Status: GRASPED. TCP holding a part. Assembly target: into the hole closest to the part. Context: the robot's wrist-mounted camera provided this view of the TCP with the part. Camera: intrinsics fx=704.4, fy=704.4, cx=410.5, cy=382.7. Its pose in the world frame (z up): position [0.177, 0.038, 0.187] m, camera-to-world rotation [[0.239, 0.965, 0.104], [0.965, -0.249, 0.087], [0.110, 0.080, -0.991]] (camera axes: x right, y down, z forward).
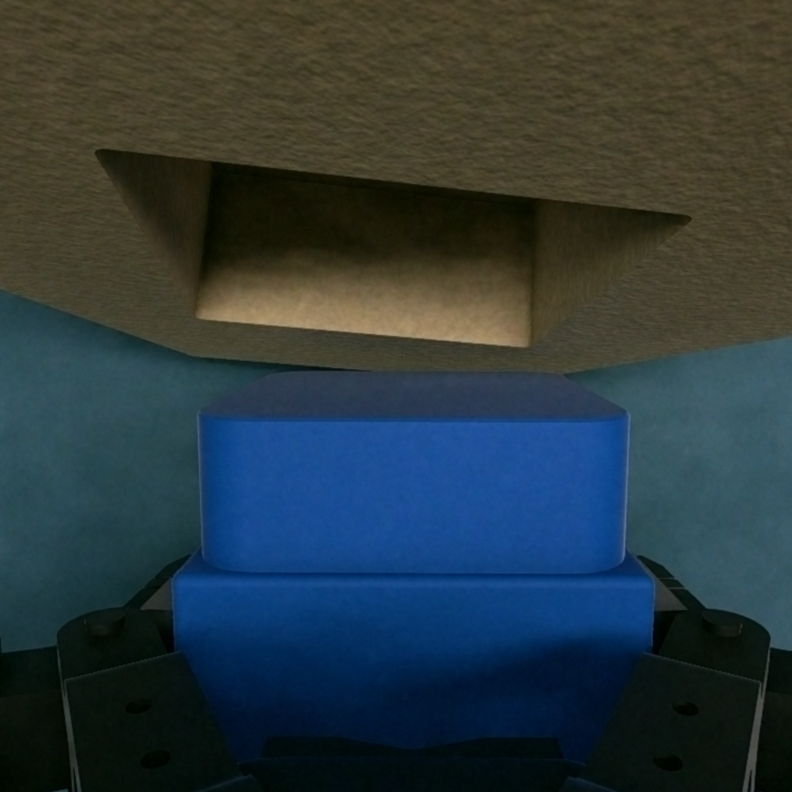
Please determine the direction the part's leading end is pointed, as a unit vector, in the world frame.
[-0.97, 0.24, 0.04]

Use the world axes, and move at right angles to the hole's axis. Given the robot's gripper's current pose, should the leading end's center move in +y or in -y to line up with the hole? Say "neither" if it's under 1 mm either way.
-y

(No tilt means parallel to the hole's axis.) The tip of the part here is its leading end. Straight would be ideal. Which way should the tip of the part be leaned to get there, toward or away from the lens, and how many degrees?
Away from the lens, 18°

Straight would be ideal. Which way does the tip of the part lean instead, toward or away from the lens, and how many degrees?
Toward the lens, 18°

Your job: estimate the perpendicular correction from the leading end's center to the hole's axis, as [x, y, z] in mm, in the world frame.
[-5.7, -5.9, 13.0]

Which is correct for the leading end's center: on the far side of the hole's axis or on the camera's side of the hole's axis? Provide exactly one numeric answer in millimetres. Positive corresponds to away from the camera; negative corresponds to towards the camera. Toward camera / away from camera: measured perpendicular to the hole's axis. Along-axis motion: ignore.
+14.1

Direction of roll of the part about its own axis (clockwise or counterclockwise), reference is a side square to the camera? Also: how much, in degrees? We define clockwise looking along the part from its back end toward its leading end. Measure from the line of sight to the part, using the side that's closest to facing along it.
0°

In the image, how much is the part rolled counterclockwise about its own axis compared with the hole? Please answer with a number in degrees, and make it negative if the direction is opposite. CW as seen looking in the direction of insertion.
+8

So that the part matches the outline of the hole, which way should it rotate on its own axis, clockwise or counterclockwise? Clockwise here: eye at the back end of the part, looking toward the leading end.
Clockwise

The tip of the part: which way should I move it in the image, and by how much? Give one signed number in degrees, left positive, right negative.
-4°

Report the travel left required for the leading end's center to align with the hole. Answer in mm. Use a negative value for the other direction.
+6.1

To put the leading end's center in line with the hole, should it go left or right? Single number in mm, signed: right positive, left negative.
-6.1

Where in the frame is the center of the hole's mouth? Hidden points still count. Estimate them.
(382, 280)

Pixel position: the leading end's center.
(414, 389)

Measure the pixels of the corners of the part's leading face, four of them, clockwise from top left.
(179, 418), (274, 370), (556, 371), (647, 419)

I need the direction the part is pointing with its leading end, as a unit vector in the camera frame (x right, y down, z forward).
[0.00, -0.99, -0.12]

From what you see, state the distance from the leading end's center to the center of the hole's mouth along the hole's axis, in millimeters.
13.8 mm

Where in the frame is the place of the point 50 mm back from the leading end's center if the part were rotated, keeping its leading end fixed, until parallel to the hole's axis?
(396, 706)

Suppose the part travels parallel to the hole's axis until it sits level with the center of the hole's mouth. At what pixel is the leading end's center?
(418, 310)
